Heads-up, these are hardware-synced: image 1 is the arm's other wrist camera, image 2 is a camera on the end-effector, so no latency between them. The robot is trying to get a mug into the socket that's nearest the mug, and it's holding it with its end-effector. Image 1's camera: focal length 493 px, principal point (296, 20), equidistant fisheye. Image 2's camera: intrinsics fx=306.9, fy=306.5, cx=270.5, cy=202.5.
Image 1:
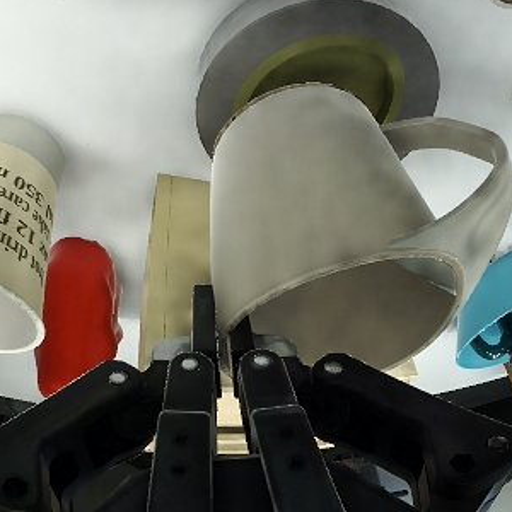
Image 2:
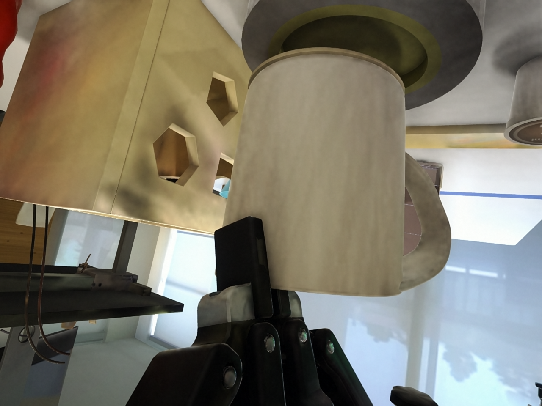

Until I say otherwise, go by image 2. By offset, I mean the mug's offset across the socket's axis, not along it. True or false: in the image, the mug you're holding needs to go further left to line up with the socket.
False
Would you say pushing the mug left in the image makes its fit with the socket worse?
Yes
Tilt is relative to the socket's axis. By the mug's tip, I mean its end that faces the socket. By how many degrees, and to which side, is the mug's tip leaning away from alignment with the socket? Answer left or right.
3 degrees, left
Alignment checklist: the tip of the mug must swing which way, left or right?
right
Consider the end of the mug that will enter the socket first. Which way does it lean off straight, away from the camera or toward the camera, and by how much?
Away from the camera, 2°
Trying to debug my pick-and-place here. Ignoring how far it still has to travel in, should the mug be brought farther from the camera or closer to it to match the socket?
Farther
